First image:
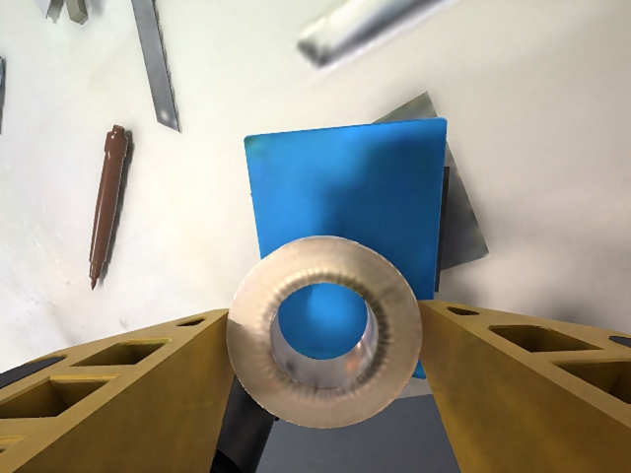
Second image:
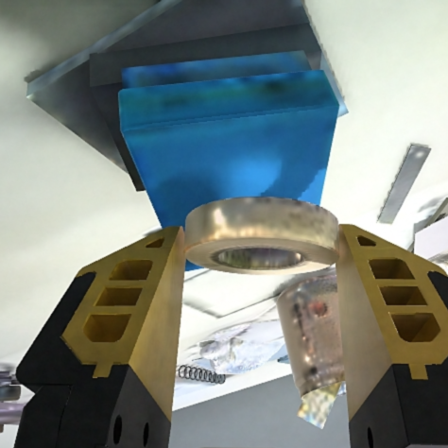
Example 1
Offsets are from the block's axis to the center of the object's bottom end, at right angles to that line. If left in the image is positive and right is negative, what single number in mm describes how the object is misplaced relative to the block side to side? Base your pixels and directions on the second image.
-6 mm
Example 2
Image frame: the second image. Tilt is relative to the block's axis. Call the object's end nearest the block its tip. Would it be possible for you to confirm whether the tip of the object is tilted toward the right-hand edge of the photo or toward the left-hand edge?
It is tilted toward the right-hand edge.
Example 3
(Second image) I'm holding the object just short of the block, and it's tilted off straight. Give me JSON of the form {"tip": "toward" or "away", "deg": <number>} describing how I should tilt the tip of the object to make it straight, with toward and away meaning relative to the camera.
{"tip": "away", "deg": 12}
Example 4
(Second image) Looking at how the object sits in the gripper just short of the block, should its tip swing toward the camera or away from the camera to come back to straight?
Its tip should swing 12° away from the camera.
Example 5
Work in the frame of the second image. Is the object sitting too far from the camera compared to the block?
No
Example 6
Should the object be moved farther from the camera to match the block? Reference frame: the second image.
Yes
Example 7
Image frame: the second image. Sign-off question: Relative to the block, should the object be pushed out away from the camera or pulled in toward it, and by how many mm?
Out away from the camera, 9 mm
